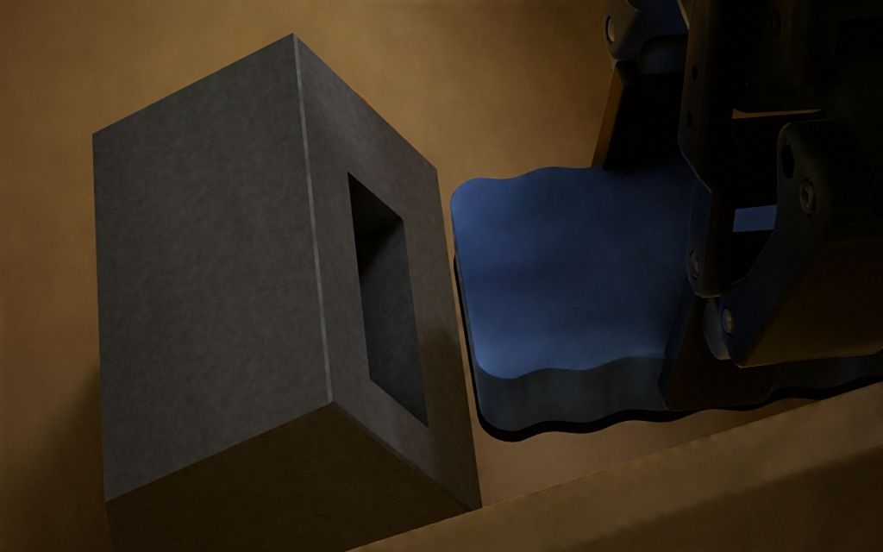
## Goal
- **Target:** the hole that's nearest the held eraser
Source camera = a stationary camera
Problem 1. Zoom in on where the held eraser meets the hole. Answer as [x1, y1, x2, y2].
[290, 42, 800, 552]
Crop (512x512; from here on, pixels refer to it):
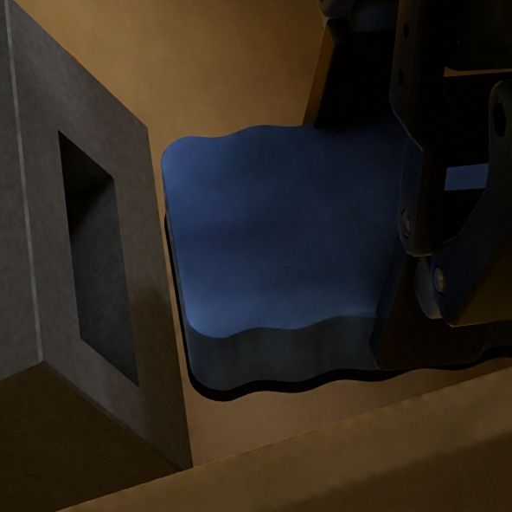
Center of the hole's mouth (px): [97, 255]
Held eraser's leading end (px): [173, 270]
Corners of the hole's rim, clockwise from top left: [57, 126], [113, 177], [139, 388], [80, 340]
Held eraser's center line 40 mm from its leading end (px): [370, 243]
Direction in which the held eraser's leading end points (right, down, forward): [-0.99, 0.14, -0.02]
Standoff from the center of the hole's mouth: 15 mm
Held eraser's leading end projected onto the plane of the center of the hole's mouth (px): [111, 298]
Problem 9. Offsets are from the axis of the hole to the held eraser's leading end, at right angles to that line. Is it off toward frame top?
No
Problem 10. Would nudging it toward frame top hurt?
No
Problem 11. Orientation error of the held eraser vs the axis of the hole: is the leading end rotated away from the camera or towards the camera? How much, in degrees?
Towards, 23°
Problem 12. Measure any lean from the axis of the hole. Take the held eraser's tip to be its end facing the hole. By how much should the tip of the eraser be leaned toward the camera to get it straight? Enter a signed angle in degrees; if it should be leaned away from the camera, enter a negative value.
-23°
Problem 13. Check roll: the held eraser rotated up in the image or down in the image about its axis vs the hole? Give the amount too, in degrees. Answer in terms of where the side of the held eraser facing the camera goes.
Up, 1°
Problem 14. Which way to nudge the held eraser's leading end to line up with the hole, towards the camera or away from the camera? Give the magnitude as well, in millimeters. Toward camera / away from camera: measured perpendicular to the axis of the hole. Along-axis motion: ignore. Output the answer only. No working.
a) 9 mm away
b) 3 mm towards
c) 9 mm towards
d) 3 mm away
d
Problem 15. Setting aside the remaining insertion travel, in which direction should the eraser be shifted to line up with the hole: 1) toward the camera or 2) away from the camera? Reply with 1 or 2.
2
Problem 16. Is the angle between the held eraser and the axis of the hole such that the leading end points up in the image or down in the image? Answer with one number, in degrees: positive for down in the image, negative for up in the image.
-16
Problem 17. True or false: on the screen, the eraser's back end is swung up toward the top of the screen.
False
